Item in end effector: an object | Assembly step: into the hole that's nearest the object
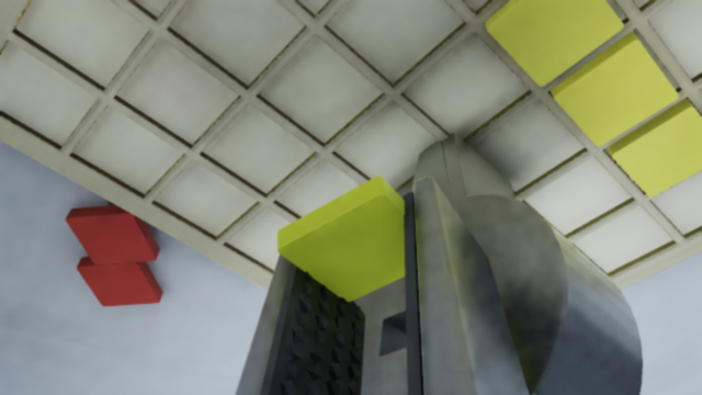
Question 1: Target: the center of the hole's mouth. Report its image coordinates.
(427, 320)

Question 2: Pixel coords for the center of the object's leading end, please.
(393, 272)

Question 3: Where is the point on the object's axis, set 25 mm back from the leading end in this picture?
(325, 213)

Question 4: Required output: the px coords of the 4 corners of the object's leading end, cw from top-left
(345, 285), (441, 239), (446, 257), (347, 303)

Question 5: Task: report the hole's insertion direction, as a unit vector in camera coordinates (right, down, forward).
[0.72, 0.53, 0.45]

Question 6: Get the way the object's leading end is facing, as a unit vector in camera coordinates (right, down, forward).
[0.56, 0.53, 0.63]

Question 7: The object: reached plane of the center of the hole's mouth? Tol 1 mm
no

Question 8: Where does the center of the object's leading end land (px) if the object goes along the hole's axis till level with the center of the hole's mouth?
(444, 306)

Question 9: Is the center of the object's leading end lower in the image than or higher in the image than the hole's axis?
higher

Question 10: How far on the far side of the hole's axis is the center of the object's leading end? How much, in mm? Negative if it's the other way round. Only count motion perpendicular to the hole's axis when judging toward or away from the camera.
-3

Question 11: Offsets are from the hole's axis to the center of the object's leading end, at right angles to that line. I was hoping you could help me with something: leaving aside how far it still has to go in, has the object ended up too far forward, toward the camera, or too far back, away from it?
forward

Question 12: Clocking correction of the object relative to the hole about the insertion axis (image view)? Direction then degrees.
CW 11 deg

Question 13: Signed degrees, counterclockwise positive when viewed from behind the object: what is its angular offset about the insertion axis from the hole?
+11

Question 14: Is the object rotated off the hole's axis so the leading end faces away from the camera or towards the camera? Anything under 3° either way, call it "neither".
away

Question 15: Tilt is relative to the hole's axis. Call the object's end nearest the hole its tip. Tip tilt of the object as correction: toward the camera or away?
As correction, the tip should be tilted 13° toward the camera.
